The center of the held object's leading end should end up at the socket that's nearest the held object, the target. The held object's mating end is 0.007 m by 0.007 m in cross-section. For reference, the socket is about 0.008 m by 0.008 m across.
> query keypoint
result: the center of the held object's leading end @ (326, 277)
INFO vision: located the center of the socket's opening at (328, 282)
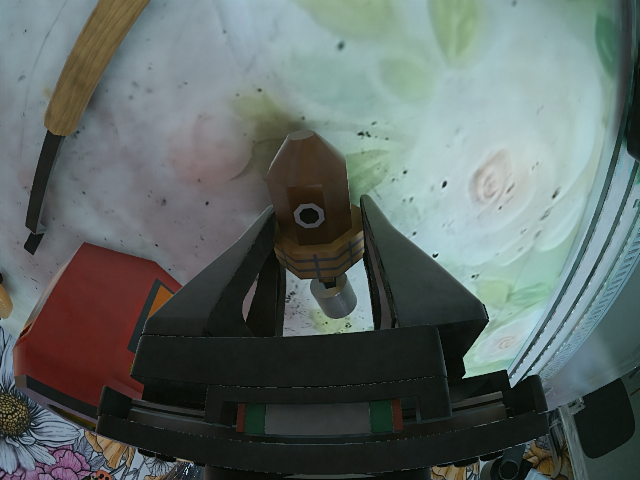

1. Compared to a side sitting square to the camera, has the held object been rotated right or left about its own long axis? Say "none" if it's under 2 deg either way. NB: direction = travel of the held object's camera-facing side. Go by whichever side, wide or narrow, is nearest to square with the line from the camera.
left
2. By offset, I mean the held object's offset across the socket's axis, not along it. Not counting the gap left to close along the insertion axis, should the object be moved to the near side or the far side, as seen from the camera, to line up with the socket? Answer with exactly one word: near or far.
near
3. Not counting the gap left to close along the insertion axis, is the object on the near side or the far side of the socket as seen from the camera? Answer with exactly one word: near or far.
far
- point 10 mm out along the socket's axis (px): (320, 268)
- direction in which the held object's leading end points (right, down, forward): [0.14, 0.75, 0.64]
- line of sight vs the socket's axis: 44 deg
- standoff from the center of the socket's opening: 1.5 mm
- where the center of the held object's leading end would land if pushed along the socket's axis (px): (327, 279)
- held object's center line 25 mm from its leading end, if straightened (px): (307, 239)
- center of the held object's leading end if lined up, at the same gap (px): (326, 280)
